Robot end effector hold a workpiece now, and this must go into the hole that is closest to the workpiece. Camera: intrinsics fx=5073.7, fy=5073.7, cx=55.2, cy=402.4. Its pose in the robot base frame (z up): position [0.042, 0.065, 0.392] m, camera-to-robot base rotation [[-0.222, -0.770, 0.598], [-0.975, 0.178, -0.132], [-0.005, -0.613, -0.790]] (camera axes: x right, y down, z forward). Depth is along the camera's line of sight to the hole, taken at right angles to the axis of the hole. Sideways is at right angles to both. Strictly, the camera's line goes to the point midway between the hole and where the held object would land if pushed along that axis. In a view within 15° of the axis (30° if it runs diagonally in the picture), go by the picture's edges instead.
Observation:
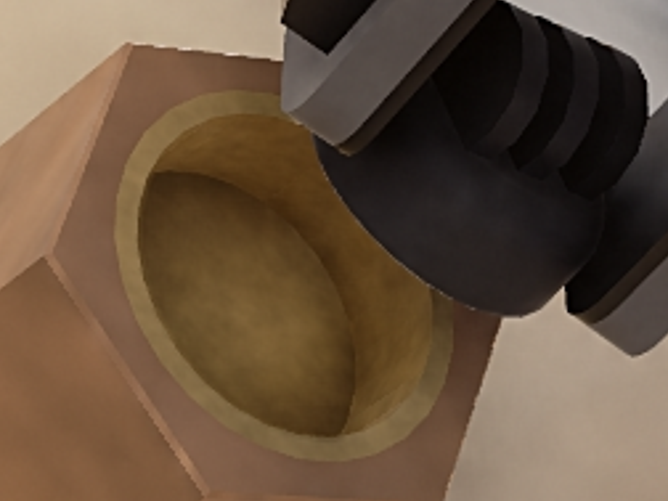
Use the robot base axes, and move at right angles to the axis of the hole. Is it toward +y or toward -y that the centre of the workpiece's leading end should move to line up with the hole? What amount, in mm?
+y, 8.7 mm
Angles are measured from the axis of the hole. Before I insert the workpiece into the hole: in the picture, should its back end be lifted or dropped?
Dropped
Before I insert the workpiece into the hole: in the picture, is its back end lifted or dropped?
Lifted
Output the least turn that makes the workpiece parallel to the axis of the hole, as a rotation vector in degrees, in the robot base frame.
[-10, -17, -13]
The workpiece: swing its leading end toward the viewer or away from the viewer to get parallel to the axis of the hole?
away
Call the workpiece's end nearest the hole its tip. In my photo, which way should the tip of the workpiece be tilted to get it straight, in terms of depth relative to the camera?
Away from the camera
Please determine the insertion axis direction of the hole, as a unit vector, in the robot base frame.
[0.29, 0.46, -0.84]
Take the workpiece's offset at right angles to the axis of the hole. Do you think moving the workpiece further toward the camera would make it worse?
No
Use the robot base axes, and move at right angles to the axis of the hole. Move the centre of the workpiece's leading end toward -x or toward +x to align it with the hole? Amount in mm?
-x, 4.0 mm
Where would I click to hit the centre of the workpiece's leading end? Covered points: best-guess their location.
(427, 205)
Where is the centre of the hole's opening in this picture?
(287, 273)
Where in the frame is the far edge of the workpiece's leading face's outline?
(484, 176)
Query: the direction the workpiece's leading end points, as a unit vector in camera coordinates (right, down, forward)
[-0.59, 0.65, 0.48]
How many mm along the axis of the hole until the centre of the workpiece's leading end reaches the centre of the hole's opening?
9.0 mm
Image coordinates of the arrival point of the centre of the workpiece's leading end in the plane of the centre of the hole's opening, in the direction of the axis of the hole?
(369, 246)
